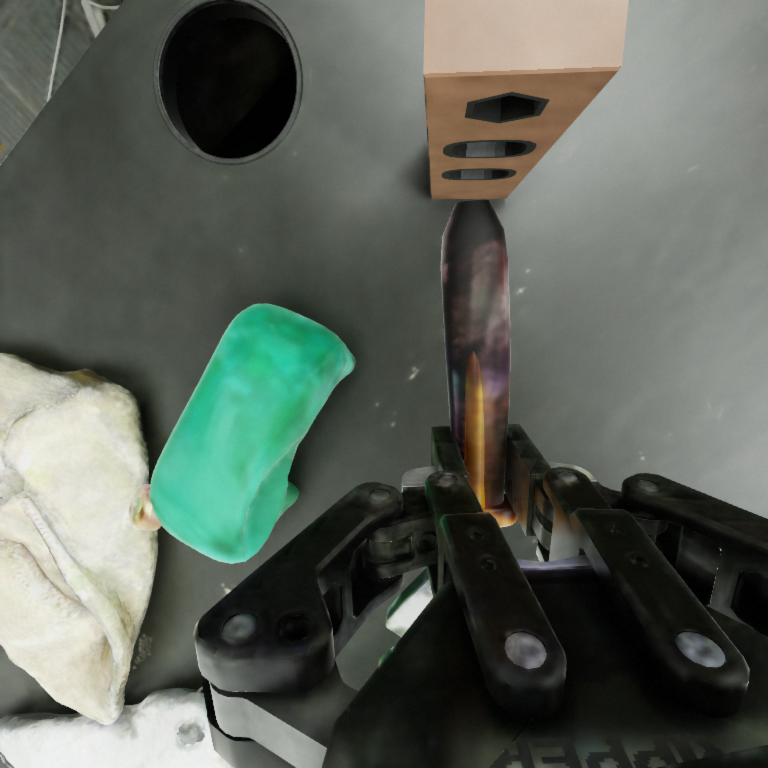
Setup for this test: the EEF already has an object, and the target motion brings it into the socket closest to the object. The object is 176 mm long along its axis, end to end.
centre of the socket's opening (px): [488, 149]
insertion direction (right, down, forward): [0.01, -0.98, -0.22]
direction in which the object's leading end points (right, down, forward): [-0.03, -0.99, -0.16]
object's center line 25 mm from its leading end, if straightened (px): [468, 281]
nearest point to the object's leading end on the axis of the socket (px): [485, 203]
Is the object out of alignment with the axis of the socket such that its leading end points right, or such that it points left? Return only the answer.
left
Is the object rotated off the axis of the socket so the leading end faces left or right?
left
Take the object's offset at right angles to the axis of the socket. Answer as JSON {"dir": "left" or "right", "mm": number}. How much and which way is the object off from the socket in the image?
{"dir": "left", "mm": 4.2}
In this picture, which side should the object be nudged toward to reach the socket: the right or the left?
It should be nudged toward the right.
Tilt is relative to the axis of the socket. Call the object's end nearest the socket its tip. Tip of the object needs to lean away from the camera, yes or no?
No
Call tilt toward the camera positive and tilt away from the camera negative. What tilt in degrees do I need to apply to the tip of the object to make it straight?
+3°
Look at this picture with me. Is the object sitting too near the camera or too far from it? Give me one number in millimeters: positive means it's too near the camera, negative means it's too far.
+3.6 mm
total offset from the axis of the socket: 5.5 mm
